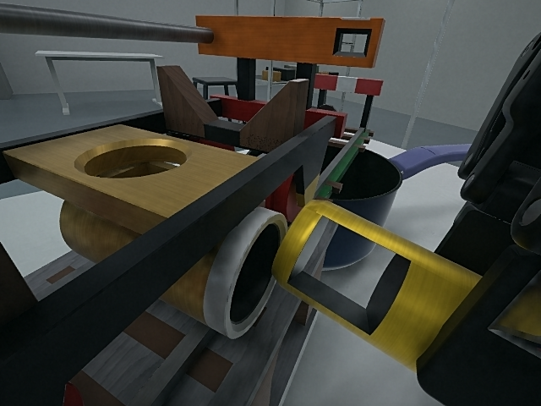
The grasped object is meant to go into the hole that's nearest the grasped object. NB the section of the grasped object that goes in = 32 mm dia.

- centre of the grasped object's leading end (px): (293, 237)
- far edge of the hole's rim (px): (275, 274)
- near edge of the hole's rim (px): (240, 270)
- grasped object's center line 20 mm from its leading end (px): (349, 268)
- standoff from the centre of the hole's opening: 5.1 mm
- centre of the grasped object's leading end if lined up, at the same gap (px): (275, 279)
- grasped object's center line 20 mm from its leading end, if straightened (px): (353, 258)
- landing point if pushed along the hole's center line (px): (280, 232)
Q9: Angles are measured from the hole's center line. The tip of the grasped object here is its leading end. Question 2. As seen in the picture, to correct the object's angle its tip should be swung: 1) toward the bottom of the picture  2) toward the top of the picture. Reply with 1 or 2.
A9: 1
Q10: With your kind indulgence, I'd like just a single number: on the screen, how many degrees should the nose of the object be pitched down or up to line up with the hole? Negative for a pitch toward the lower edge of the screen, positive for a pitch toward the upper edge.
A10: -9°
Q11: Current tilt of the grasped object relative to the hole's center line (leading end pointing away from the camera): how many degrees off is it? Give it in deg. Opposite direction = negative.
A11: -4
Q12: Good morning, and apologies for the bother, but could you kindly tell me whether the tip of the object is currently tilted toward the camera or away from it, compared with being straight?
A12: Toward
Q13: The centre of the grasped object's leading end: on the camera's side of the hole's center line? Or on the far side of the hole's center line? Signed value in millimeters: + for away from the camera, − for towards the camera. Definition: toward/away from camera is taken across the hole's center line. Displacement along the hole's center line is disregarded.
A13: 3.4
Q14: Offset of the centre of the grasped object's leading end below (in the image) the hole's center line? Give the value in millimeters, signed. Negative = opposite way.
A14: -14.8
